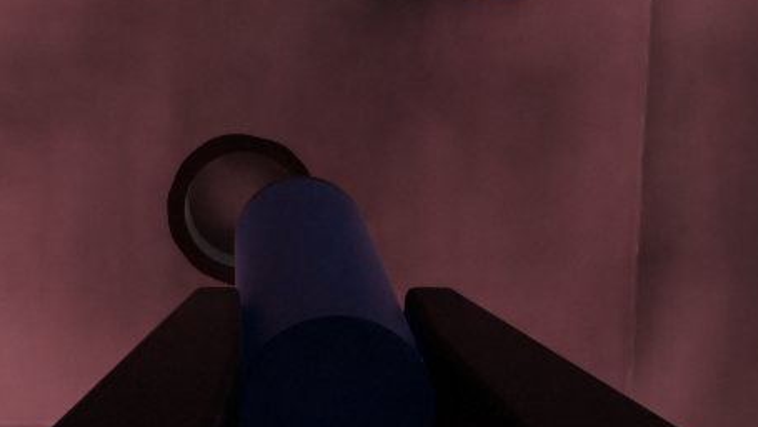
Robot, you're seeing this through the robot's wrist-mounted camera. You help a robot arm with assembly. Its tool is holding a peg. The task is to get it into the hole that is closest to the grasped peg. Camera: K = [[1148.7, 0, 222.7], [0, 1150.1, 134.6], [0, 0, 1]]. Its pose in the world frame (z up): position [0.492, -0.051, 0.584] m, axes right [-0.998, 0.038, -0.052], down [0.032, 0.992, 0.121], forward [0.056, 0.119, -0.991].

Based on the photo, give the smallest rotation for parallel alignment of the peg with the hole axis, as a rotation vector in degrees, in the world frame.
[4, 2, 0]

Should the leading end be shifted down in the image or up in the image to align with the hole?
Down

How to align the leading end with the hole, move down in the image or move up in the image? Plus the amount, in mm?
Down, 1.2 mm

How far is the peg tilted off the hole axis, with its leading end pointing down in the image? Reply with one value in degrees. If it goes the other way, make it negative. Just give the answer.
-4

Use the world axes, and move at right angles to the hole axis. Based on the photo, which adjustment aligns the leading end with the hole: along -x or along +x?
+x

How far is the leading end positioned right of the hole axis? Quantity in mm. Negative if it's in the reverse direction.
7.7

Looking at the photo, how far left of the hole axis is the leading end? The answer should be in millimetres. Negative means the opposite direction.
-7.7

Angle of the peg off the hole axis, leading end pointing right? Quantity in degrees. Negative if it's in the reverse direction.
-2
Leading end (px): [300, 238]
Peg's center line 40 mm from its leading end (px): [325, 365]
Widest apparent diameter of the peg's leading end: 131 px
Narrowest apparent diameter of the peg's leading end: 125 px
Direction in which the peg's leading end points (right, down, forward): [0.01, -0.19, 0.98]

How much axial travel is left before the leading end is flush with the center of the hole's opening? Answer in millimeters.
Can't tell exactly from nearly end-on: about 14 to 32 mm. A side view would help.
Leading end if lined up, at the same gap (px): [237, 247]
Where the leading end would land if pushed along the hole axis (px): [297, 203]
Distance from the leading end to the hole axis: 7.8 mm
